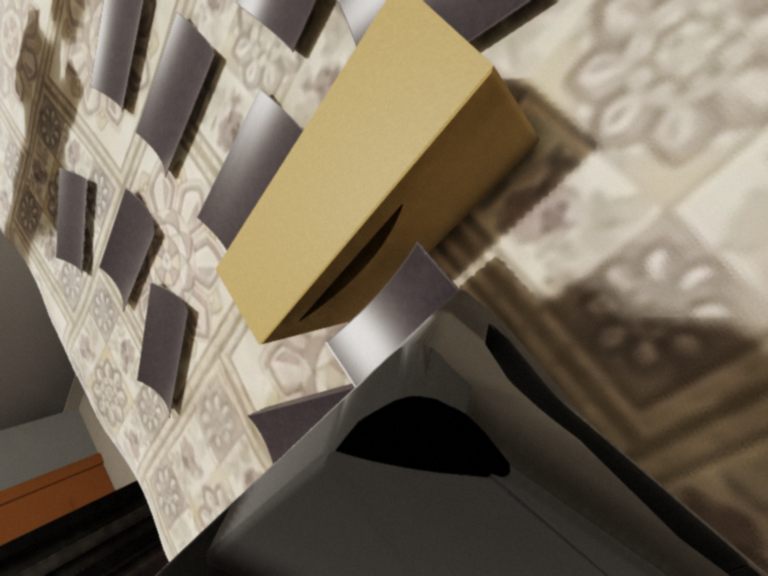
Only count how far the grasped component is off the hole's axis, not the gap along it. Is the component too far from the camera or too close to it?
Too far from the camera, by 6.4 mm.
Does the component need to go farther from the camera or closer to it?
Closer to the camera, by 6.4 mm.
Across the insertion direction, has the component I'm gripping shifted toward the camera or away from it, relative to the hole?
It has shifted away from the camera.
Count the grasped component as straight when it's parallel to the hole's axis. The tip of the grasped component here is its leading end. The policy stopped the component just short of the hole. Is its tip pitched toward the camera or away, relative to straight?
Its tip is pitched away from the camera.
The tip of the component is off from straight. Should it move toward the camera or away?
toward
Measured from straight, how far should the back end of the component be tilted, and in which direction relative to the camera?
1.9°, away from the camera
